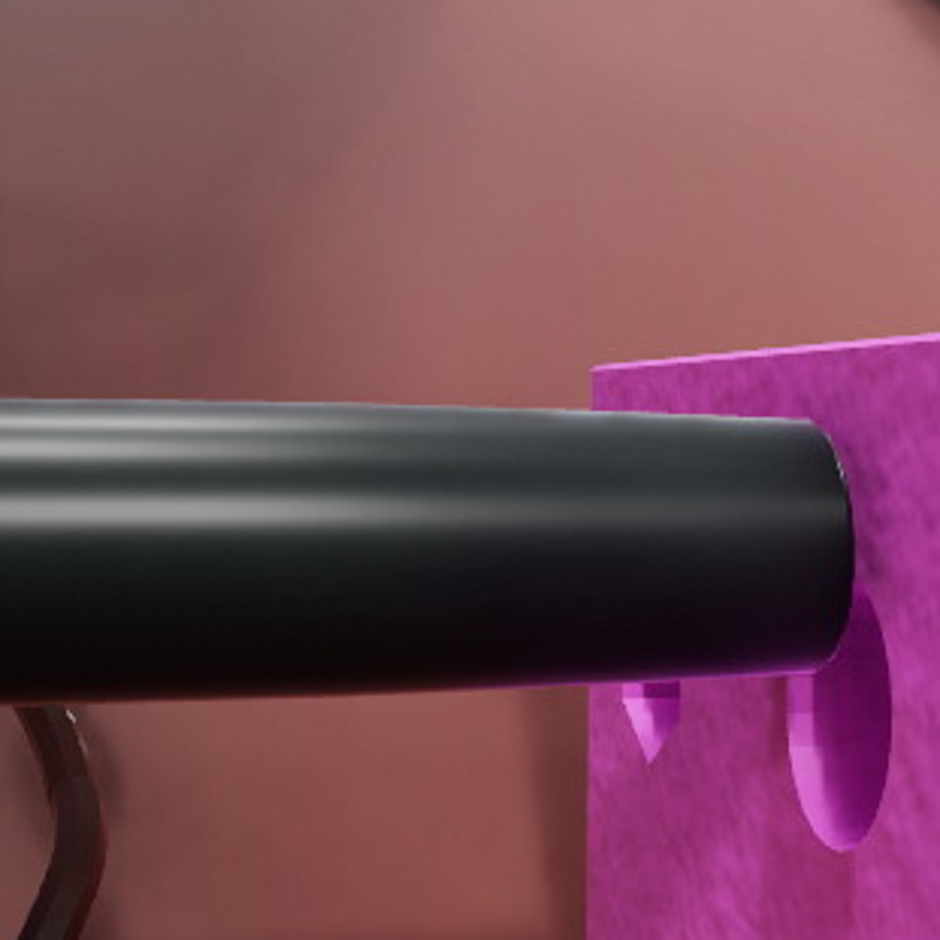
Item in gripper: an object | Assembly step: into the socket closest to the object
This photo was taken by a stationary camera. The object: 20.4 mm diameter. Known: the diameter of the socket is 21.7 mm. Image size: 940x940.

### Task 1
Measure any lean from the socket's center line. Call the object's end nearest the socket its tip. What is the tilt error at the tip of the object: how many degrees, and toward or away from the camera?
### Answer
3° toward the camera
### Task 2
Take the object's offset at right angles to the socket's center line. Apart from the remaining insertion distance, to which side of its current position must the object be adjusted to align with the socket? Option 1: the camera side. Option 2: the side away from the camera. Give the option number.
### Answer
1
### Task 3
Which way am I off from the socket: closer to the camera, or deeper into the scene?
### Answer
Deeper into the scene.
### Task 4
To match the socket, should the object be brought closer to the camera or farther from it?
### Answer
Closer
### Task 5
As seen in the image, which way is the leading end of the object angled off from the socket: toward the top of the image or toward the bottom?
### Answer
top
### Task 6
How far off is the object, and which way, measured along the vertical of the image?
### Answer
13 mm toward the top
